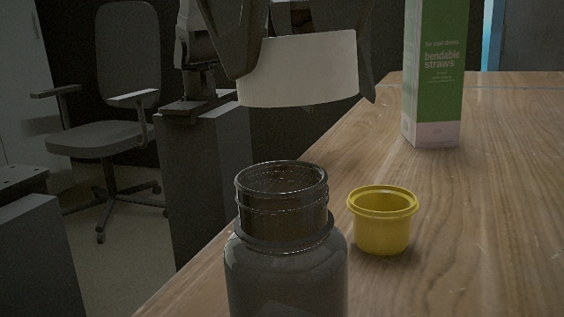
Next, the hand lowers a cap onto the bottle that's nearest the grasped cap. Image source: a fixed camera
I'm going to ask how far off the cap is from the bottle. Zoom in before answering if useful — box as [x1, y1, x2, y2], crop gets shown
[130, 0, 430, 300]
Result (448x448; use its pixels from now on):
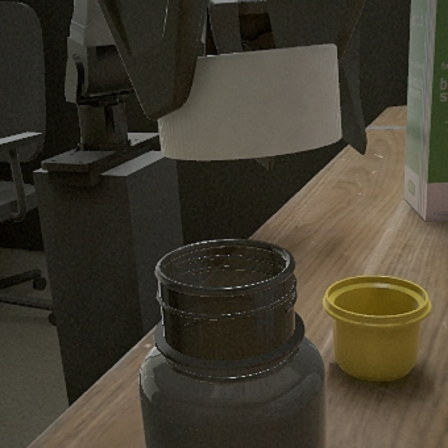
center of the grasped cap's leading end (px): [251, 144]
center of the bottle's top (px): [225, 261]
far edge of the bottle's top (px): [225, 237]
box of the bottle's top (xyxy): [154, 237, 295, 289]
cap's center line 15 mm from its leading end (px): [244, 70]
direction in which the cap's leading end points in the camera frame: [0.10, 0.96, 0.27]
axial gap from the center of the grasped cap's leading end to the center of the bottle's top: 2.9 cm
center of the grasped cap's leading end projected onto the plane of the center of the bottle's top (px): [256, 274]
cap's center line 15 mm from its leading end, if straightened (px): [247, 70]

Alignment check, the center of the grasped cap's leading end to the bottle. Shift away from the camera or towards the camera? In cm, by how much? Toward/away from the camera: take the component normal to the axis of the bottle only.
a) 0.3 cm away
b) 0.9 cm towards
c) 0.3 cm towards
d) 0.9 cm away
d

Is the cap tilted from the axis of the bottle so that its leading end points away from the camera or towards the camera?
towards

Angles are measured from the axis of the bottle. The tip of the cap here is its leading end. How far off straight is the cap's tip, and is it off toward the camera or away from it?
4°, toward the camera

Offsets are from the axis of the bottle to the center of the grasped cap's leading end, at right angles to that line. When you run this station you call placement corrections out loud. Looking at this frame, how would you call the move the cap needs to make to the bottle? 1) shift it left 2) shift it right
1

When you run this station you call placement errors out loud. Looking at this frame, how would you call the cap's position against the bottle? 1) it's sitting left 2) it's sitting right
2
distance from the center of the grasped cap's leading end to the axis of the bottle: 1.2 cm
